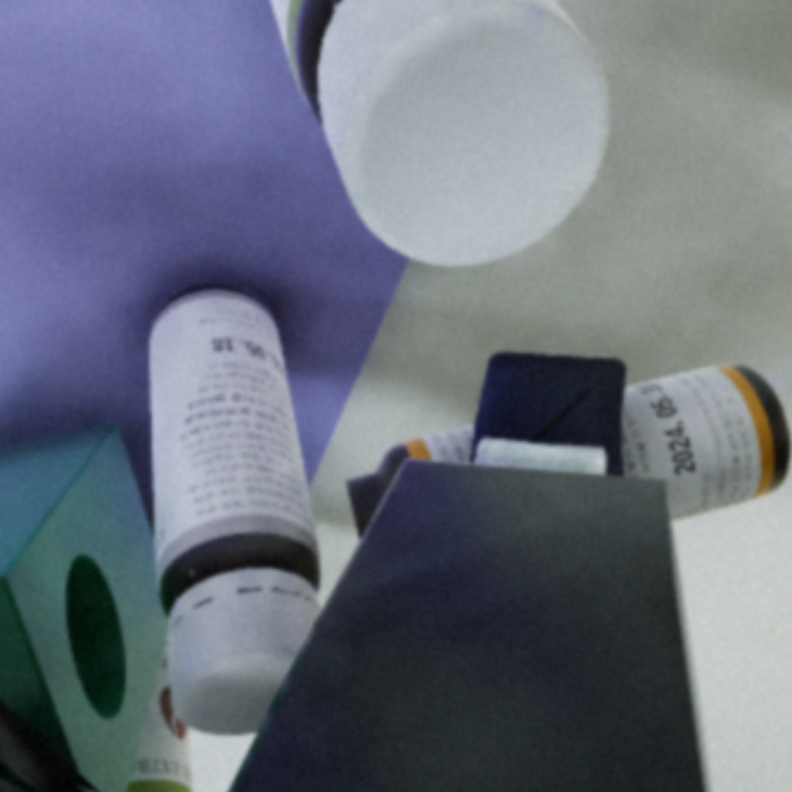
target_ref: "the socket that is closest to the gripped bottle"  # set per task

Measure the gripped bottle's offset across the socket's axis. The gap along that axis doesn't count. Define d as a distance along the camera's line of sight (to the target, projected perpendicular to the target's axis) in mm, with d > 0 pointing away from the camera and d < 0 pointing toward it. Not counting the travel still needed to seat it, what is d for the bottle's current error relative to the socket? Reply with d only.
-1.9

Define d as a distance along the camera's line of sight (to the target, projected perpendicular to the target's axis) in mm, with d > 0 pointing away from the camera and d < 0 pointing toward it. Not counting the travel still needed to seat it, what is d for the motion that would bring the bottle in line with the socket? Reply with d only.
1.9

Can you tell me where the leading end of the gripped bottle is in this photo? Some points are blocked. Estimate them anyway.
(356, 528)

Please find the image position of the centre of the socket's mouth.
(98, 635)

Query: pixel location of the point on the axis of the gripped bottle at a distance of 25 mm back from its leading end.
(505, 490)

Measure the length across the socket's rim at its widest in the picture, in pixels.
166 px

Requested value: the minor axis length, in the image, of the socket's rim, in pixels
53 px

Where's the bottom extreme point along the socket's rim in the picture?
(114, 718)

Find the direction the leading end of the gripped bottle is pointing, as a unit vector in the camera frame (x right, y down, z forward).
[-0.97, 0.23, -0.12]

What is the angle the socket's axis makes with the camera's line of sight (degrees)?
73°

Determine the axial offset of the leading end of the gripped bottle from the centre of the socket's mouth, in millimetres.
43.0 mm

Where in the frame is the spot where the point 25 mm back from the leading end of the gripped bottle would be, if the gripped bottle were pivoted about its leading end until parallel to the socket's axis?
(505, 491)

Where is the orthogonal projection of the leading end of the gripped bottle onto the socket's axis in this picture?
(365, 567)

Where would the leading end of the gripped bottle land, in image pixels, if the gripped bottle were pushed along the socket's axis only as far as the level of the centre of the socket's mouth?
(86, 595)
